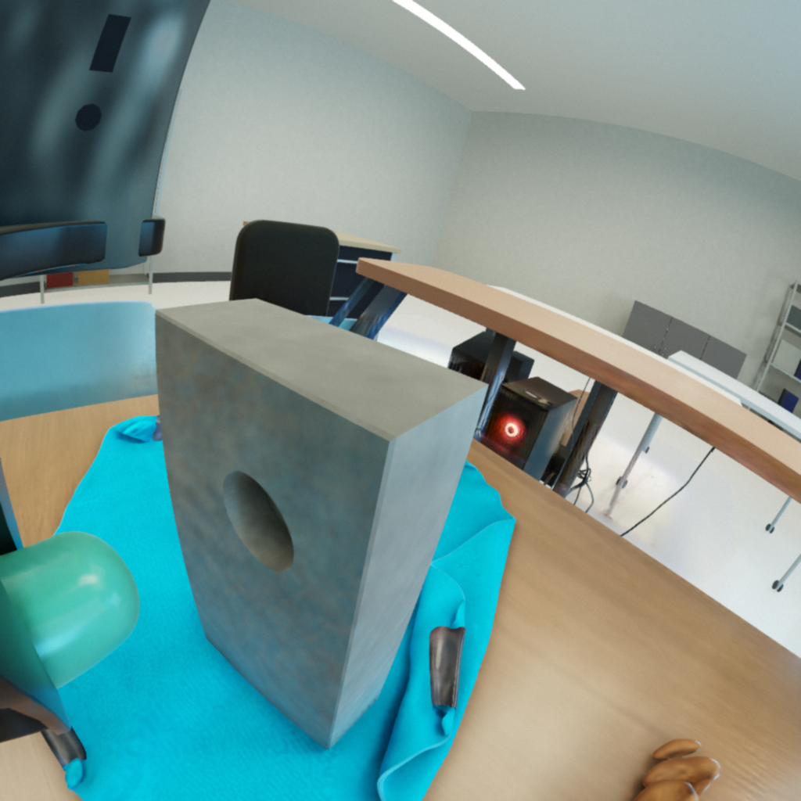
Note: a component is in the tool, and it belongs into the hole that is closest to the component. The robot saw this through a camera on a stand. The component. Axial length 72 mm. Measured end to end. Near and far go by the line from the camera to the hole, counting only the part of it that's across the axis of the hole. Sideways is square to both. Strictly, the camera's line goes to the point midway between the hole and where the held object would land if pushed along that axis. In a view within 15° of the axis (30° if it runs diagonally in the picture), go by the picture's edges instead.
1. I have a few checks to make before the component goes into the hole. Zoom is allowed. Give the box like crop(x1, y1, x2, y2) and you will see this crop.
crop(0, 320, 420, 740)
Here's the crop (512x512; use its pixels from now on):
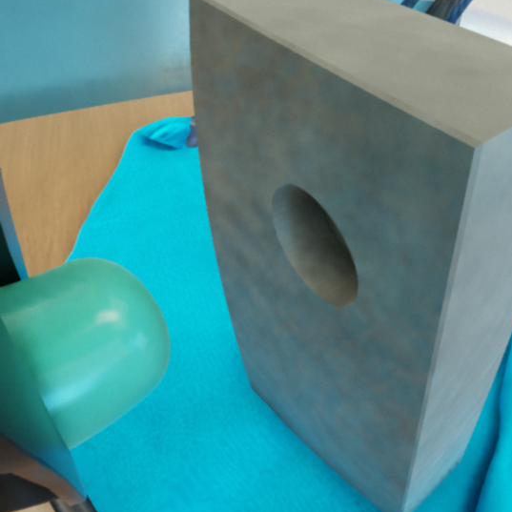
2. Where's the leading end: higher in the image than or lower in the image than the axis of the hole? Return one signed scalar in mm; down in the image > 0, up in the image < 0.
-1.5
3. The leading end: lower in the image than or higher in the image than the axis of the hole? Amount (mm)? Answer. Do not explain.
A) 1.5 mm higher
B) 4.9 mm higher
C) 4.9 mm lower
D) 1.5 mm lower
A
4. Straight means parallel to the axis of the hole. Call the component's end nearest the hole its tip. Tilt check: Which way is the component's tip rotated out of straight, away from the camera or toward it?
The tip is rotated 4° toward the camera.
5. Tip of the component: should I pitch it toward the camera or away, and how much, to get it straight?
Away, 4°
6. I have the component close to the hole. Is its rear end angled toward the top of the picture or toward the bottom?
Top
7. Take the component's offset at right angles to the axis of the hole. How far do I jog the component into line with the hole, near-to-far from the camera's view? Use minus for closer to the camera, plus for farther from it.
-1.8 mm
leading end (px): (163, 315)
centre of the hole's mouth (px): (311, 247)
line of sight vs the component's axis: 88 degrees
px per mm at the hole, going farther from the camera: 2.5
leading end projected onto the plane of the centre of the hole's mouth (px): (303, 242)
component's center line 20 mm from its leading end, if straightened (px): (53, 369)
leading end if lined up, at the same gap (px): (169, 323)
